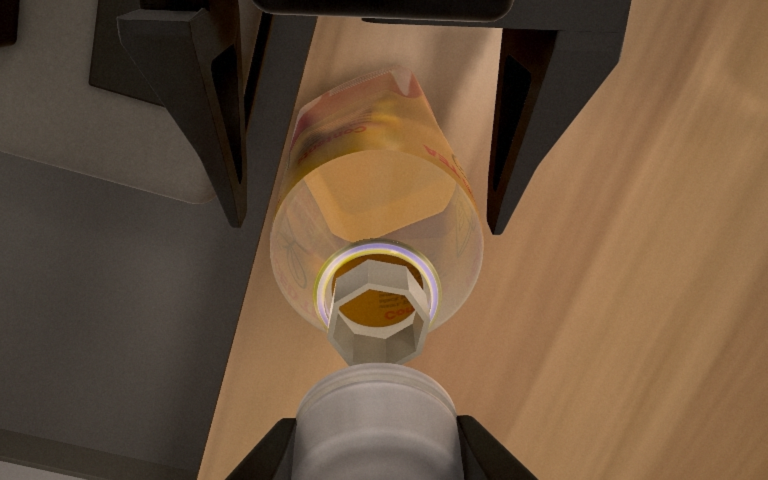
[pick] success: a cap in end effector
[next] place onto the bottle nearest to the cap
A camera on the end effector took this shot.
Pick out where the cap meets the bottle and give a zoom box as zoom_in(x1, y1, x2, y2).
zoom_in(210, 130, 560, 480)
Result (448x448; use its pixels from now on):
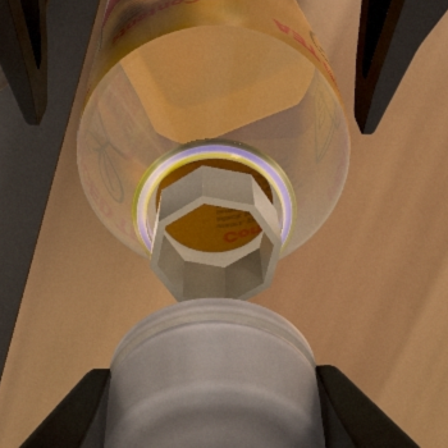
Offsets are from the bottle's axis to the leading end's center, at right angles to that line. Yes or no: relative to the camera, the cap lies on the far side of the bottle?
Yes
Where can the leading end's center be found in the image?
(212, 378)
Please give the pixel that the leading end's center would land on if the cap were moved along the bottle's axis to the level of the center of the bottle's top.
(211, 266)
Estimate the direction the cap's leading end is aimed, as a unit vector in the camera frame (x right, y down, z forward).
[-0.03, -0.48, 0.88]
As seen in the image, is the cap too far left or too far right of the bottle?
Too far left
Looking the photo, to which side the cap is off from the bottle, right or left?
Left
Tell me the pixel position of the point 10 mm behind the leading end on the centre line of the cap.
(214, 434)
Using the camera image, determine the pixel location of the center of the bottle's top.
(215, 255)
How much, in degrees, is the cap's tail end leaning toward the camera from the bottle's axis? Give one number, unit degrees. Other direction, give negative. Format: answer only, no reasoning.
-5
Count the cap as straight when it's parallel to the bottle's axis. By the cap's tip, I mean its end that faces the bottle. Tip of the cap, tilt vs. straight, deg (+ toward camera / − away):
5°
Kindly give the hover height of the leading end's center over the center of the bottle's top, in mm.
30.0 mm
